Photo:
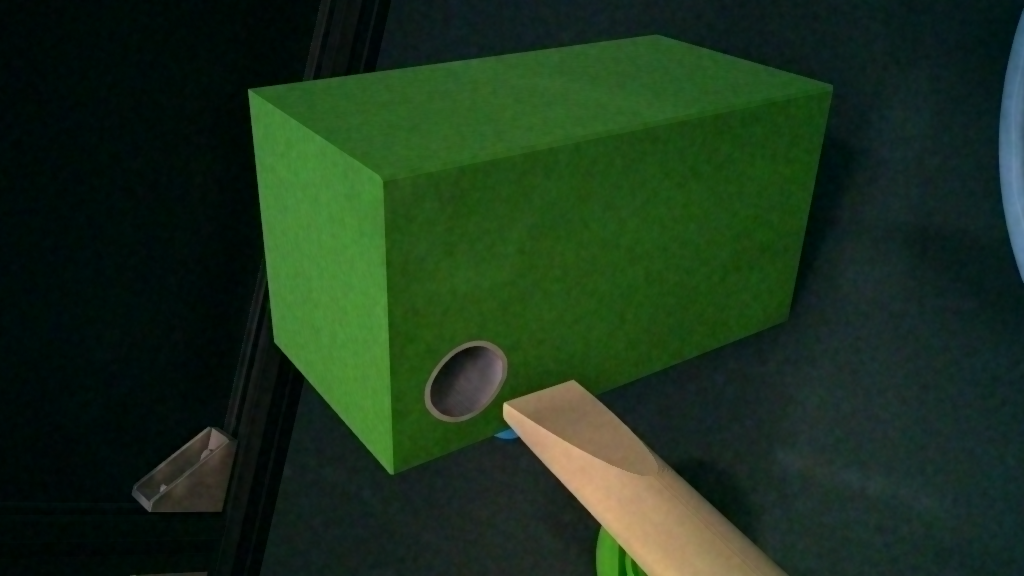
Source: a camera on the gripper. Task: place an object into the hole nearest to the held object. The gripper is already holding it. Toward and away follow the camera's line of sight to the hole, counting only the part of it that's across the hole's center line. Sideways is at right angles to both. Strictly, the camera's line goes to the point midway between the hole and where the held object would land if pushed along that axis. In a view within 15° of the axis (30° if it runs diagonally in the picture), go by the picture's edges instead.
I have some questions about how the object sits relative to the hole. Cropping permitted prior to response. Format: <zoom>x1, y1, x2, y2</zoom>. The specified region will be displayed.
<zoom>340, 76, 840, 576</zoom>
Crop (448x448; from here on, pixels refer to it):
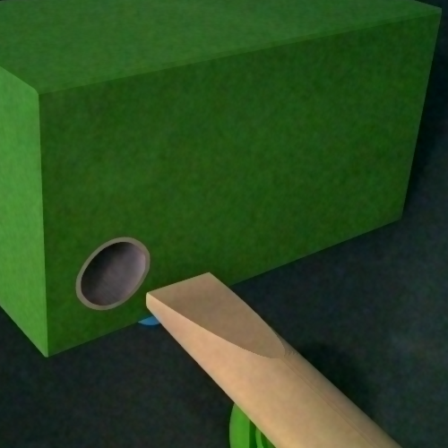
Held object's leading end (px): (177, 288)
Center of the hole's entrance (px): (113, 274)
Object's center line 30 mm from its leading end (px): (279, 390)
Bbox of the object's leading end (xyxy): [144, 269, 208, 306]
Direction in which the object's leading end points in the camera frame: [-0.49, -0.42, 0.76]
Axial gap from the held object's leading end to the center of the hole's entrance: 1.33 cm
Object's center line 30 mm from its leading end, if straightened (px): (294, 383)
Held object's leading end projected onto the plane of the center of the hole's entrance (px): (135, 254)

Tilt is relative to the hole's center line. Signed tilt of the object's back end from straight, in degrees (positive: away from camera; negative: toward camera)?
-4°

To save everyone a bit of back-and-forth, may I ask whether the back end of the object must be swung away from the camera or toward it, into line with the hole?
Away

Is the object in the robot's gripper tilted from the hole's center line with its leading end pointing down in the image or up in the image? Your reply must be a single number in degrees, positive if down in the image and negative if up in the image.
-4

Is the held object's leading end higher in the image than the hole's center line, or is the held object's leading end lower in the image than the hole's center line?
Higher

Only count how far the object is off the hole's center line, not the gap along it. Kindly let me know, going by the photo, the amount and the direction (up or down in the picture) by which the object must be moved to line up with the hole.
Down, 5.5 mm

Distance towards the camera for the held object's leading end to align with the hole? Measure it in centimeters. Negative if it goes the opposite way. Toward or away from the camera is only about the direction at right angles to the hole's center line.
0.10
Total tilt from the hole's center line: 6°
